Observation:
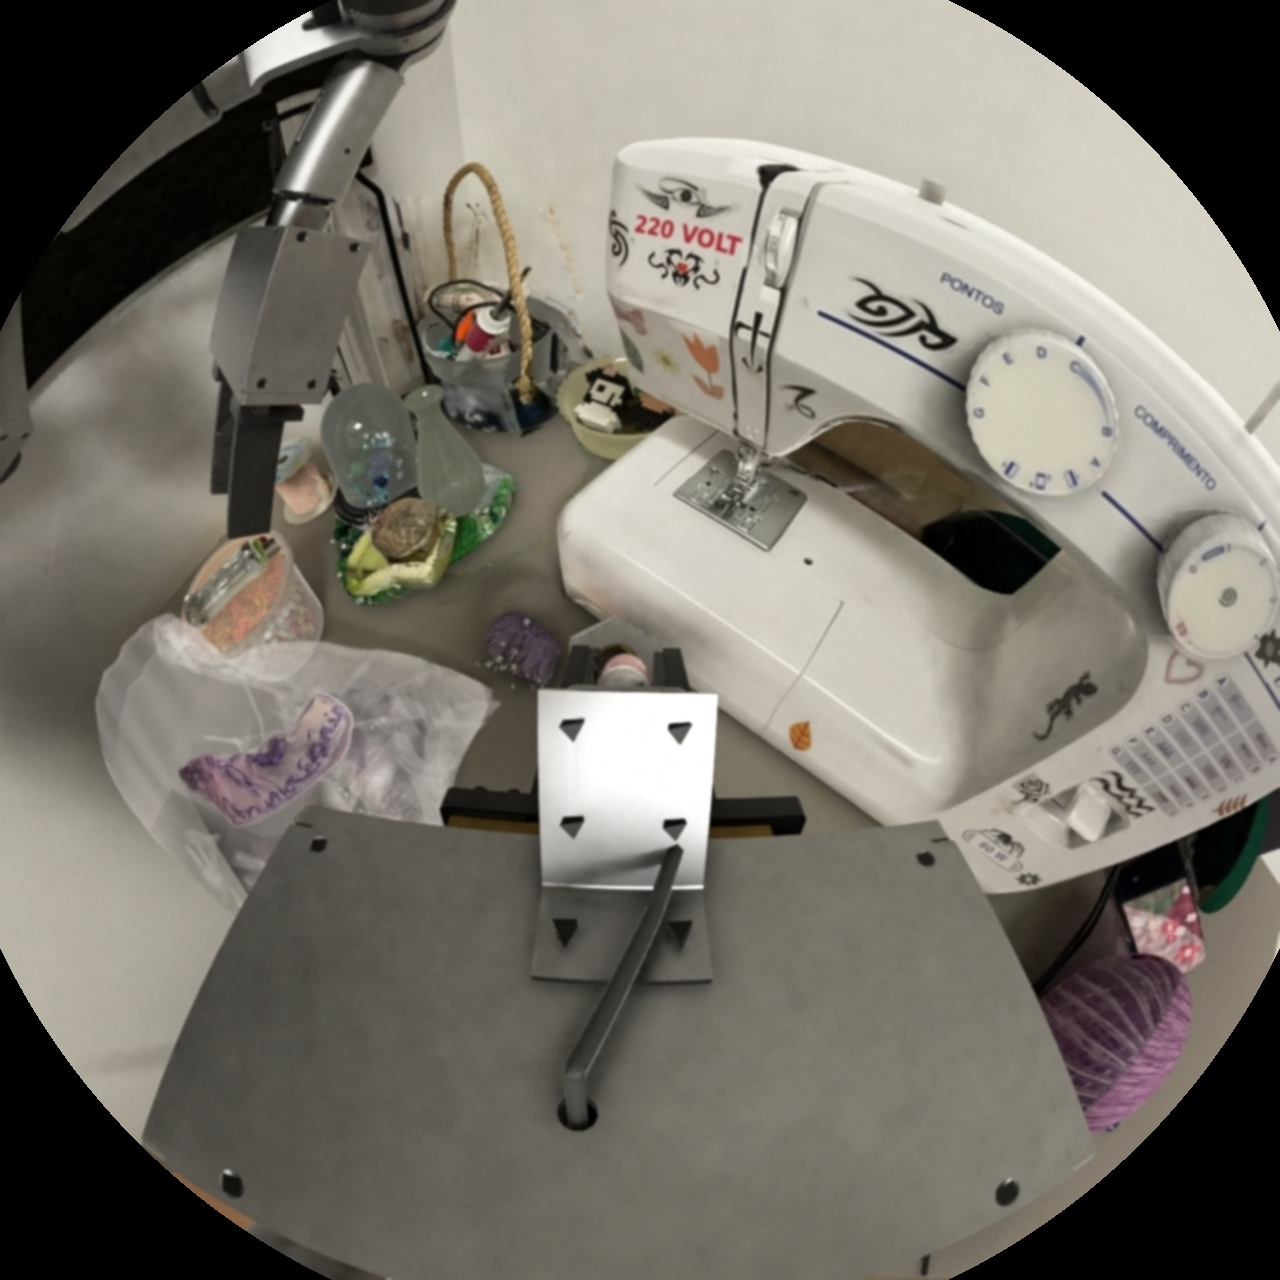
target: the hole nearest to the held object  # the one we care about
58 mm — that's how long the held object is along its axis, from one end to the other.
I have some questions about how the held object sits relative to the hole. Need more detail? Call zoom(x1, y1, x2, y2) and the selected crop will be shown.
zoom(530, 600, 630, 700)
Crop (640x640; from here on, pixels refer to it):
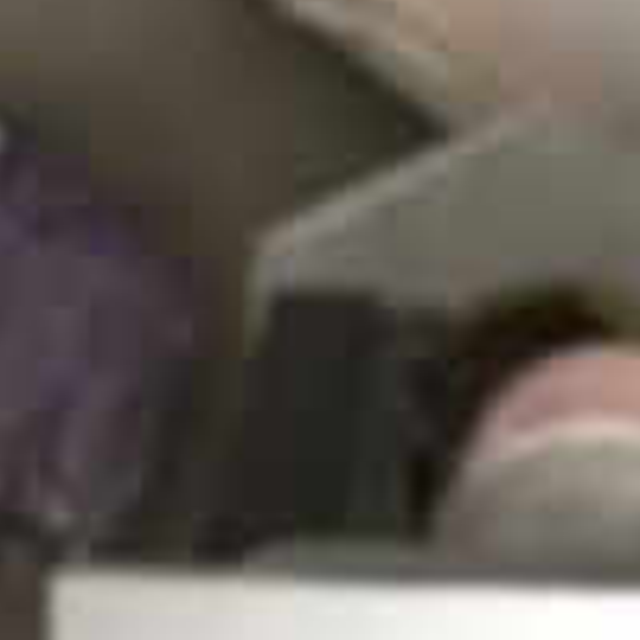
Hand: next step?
Swing the held object's back end 8.3° to the right, pivoting on its leading end. Shift the held object 0.002 m toward the top of the picture. Then guide it straight in.
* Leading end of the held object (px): (604, 494)
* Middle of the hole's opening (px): (551, 438)
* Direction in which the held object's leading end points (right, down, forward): [-0.03, -0.04, 1.00]
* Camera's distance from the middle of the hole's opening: 25.2 cm
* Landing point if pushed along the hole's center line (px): (552, 457)
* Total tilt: 8.3°
